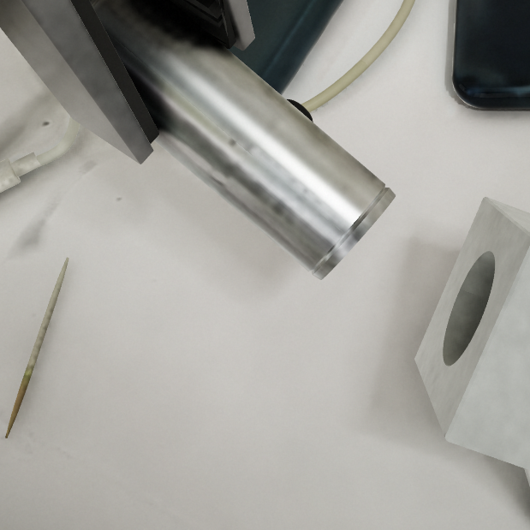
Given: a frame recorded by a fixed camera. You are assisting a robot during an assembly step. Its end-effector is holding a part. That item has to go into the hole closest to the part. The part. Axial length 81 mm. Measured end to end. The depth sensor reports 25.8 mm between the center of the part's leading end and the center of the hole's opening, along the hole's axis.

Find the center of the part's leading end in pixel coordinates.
[358, 238]
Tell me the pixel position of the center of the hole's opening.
[467, 308]
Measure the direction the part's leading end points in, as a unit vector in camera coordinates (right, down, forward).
[0.75, 0.66, -0.01]
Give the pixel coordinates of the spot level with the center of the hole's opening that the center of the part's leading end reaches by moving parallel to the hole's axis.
[476, 281]
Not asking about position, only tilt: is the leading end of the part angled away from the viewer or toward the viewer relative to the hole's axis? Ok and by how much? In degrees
5 deg toward
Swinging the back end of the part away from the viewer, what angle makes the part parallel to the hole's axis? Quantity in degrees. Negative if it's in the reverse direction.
-5
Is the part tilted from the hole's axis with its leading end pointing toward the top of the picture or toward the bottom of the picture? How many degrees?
21 deg down
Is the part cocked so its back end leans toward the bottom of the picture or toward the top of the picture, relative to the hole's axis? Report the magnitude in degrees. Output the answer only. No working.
21 deg up
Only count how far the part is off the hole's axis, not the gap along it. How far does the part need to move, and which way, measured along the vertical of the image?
6 mm toward the bottom
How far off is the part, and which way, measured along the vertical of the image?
6 mm toward the top
